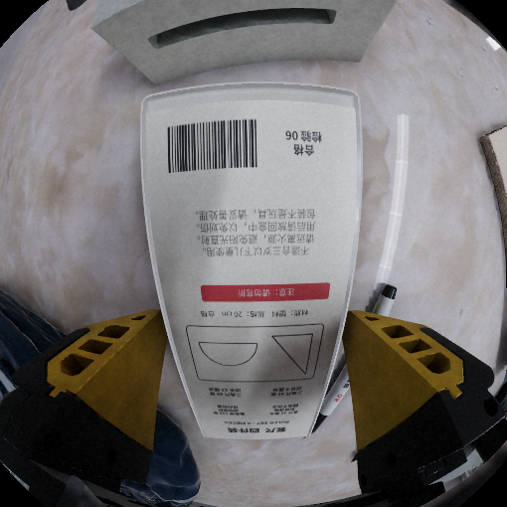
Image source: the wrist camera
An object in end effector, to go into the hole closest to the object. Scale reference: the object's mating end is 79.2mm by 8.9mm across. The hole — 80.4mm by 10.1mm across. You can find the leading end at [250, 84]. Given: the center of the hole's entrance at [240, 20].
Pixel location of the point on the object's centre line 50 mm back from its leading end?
[252, 220]
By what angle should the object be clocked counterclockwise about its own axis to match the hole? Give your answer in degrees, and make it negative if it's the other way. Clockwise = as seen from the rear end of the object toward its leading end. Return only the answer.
4
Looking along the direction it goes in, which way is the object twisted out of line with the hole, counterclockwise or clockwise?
It's twisted 4° clockwise out of line.
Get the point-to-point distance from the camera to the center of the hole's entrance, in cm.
11.2 cm
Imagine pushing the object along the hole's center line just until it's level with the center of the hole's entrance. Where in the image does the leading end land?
[240, 19]
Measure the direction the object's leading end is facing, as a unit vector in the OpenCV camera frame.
[-0.02, -0.95, -0.32]
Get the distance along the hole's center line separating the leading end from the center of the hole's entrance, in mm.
38 mm
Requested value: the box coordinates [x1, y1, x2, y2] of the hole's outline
[146, 10, 337, 49]
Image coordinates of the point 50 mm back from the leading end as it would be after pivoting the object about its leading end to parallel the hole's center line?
[267, 221]
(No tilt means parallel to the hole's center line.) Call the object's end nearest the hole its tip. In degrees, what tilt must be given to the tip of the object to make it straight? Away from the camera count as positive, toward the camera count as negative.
+8°
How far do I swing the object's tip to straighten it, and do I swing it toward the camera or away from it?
8°, away from the camera
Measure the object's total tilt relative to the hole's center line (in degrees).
10°
